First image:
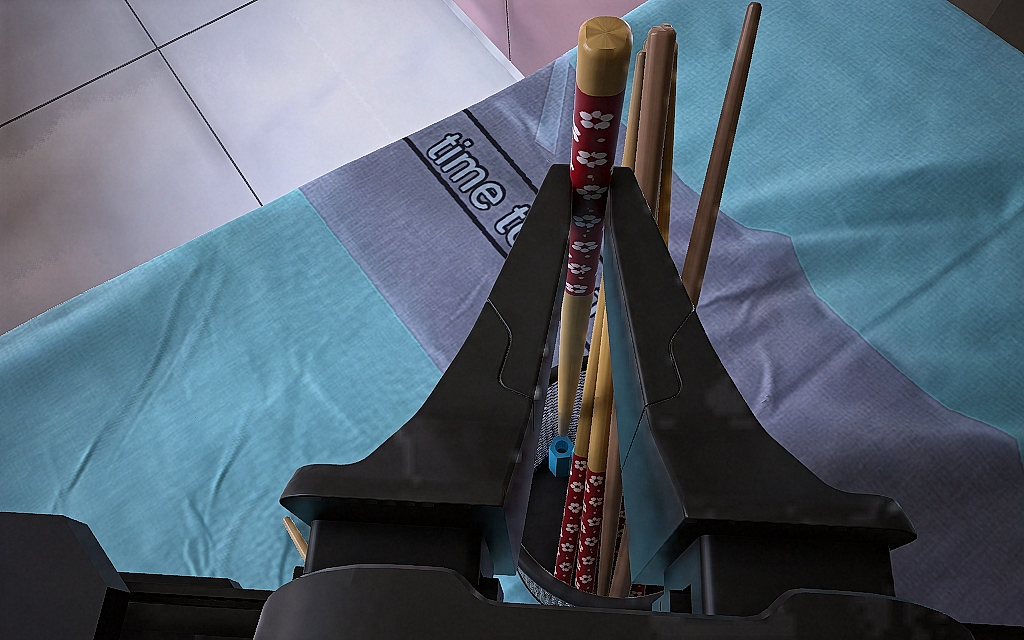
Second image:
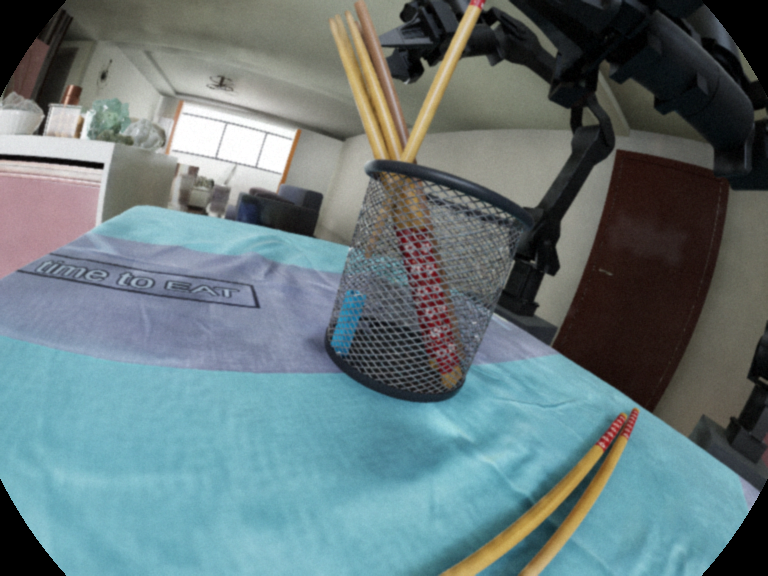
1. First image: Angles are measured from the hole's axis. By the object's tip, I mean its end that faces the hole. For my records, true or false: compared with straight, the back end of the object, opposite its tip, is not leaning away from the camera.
True
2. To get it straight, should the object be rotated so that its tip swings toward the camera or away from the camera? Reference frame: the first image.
Toward the camera
